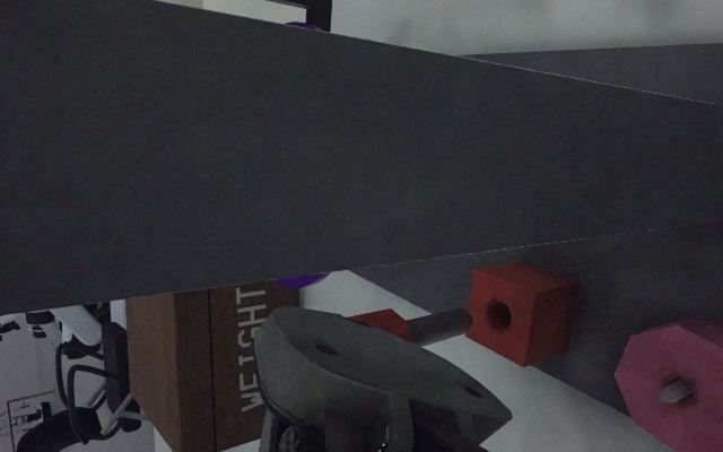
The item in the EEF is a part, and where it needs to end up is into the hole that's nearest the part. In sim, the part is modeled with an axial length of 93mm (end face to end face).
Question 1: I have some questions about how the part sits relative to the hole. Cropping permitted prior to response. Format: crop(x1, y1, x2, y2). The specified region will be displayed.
crop(400, 250, 550, 400)
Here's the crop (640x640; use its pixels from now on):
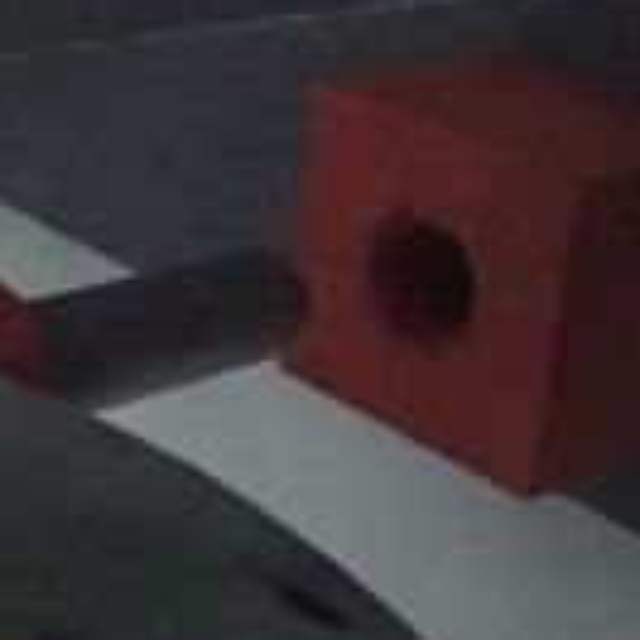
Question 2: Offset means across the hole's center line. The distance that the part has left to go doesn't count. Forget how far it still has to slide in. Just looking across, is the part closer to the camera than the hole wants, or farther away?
farther away
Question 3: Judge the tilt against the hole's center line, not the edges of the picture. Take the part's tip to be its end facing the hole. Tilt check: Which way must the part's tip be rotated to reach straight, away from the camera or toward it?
The tip must be rotated 12.8° toward the camera.
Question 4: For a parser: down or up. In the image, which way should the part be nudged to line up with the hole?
down
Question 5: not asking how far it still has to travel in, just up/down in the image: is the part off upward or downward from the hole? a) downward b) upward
b
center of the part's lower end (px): [280, 296]
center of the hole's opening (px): [416, 282]
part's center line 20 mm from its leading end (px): [161, 329]
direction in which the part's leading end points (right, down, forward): [0.67, -0.01, 0.74]
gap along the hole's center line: 16.4 mm
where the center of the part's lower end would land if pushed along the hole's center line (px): [396, 269]
